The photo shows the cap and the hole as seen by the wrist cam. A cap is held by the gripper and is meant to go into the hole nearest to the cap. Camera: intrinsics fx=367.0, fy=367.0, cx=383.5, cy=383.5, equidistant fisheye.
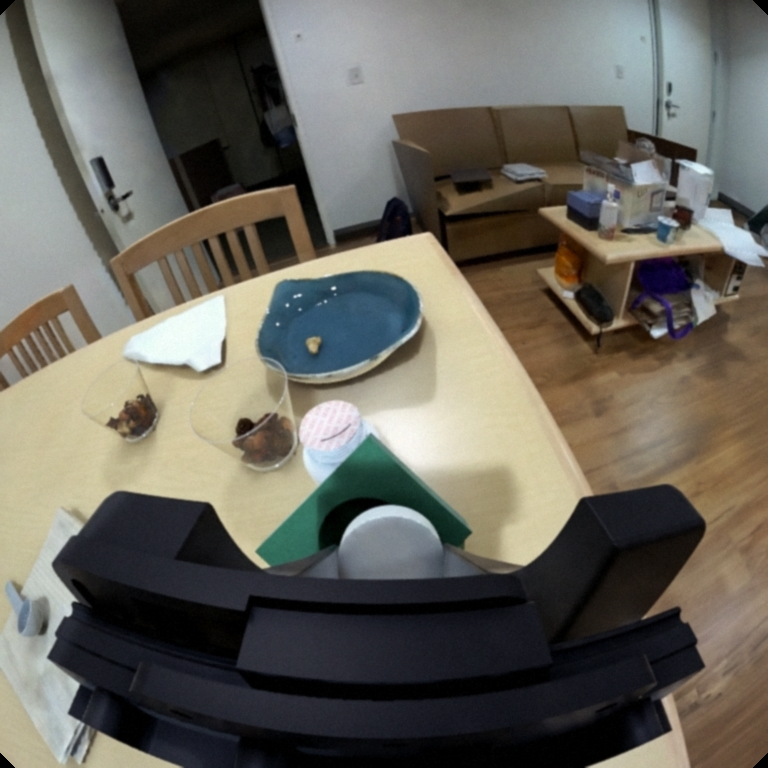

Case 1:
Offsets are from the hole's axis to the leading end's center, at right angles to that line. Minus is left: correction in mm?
-11.3 mm

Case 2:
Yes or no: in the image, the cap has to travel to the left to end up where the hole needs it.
Yes

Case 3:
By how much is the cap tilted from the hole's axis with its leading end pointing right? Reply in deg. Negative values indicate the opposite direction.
-1

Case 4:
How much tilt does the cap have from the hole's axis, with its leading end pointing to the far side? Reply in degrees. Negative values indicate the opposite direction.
3

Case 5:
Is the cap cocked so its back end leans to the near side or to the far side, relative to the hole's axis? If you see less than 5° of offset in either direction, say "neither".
neither

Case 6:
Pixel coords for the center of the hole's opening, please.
(366, 543)

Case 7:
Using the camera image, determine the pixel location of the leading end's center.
(390, 552)

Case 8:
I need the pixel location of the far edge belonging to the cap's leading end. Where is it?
(385, 595)

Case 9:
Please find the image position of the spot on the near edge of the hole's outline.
(370, 497)

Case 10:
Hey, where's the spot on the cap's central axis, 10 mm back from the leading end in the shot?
(390, 560)

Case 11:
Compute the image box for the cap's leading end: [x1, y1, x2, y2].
[340, 505, 440, 595]

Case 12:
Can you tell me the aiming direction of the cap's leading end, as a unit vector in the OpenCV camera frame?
[0.00, 0.09, 1.00]

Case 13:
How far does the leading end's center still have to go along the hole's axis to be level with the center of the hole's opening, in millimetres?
11.3 mm

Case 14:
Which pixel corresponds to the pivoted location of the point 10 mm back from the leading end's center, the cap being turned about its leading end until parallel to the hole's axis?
(390, 561)

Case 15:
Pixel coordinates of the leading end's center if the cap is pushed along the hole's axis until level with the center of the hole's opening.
(390, 542)

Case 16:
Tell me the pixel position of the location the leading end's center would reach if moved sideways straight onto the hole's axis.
(364, 552)
